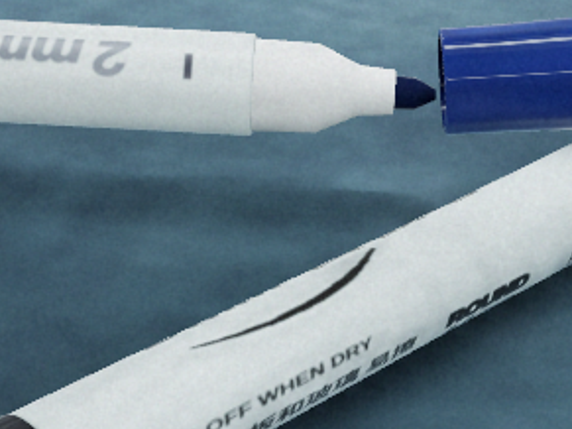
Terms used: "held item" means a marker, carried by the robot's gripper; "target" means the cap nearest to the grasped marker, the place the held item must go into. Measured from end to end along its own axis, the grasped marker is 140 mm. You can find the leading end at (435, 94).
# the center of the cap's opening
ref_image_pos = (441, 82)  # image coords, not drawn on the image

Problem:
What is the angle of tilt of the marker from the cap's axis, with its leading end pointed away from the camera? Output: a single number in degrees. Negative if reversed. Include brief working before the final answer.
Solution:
If it were straight, the marker would be seen about 87° from end-on
It's seen about 85° from end-on
Its tail end leans 87 - 85 = 2° nearer to the camera, so its leading end points further from the camera
Answer: 2
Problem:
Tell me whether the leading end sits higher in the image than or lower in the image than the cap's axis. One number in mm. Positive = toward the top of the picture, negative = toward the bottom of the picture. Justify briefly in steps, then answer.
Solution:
Leading end at (435, 94), cap at (441, 82)
Gap along the axis ≈ 1.0 mm
Pushed straight in, it lands at (442, 94)
Its miss has a component of 12.1 px toward the bottom of the picture
Scale that way ≈ 7.03 px/mm
Offset = 12.1 / 7.03 = 1.7 mm
Answer: -1.7
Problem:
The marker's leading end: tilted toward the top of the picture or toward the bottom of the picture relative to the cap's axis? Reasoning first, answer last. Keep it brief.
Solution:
Leading end at (435, 94)
50 mm back along its center line: (86, 75)
If it were straight, that would be at (89, 116)
The difference has a component of 41.0 px toward the top of the picture
At about 6.98 px/mm, that's 41.0 / 6.98 = 5.9 mm
Its tail end leans asin(5.9 / 50) = 7° that way, so its leading end points toward the bottom of the picture
Answer: down
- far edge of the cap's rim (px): (439, 82)
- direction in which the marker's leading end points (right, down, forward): [1.00, 0.05, 0.00]
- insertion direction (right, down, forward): [1.00, -0.06, -0.04]
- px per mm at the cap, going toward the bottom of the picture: 7.0
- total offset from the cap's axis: 2.0 mm
